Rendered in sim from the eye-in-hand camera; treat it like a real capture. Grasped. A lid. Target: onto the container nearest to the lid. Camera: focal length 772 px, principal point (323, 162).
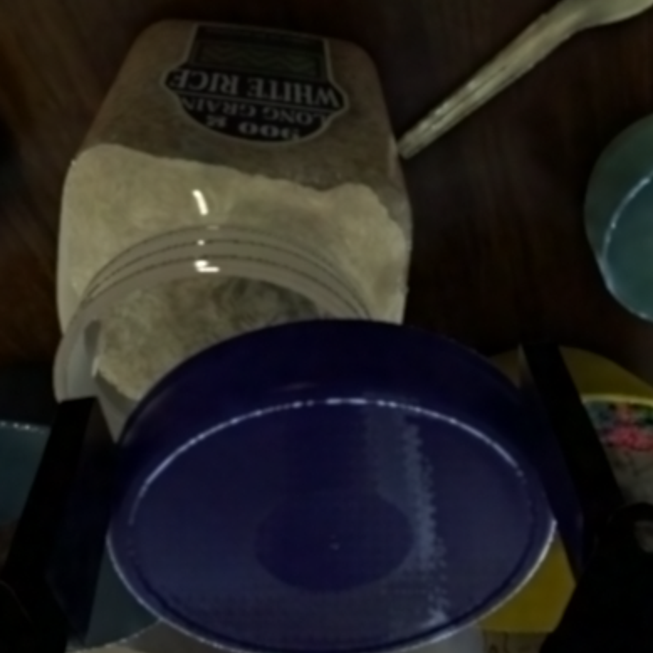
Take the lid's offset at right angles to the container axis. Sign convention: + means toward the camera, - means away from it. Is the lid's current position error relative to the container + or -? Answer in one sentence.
The error is +.

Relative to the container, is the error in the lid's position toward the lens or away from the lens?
Toward the lens

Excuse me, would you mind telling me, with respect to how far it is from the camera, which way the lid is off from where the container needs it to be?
Too near the camera

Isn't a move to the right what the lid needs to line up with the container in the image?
No
